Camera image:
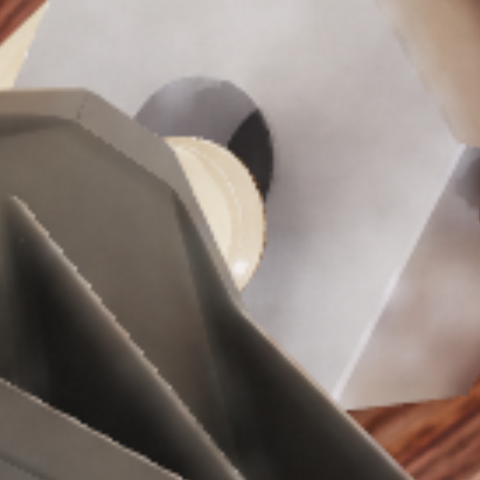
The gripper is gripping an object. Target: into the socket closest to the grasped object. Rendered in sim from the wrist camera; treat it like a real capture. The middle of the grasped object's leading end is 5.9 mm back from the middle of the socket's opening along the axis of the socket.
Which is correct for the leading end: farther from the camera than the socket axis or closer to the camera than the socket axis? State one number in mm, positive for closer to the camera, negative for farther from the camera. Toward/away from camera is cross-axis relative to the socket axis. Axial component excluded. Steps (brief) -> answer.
Leading end at (188, 225), socket at (195, 163)
Gap along the axis ≈ 5.9 mm
Pushed straight in, it lands at (217, 227)
Its miss has a component of 28.4 px closer to the camera
Scale that way ≈ 8.24 px/mm
Offset = 28.4 / 8.24 = 3.4 mm
=> 3.4

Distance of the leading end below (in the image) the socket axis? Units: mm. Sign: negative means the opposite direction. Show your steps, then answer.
Leading end at (188, 225), socket at (195, 163)
Gap along the axis ≈ 5.9 mm
Pushed straight in, it lands at (217, 227)
Its miss has a component of 61.5 px down in the image
Scale that way ≈ 9.57 px/mm
Offset = 61.5 / 9.57 = 6.4 mm
=> 6.4

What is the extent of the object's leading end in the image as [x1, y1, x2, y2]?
[113, 137, 267, 313]

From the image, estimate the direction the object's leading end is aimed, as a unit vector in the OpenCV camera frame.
[0.48, -0.08, 0.87]
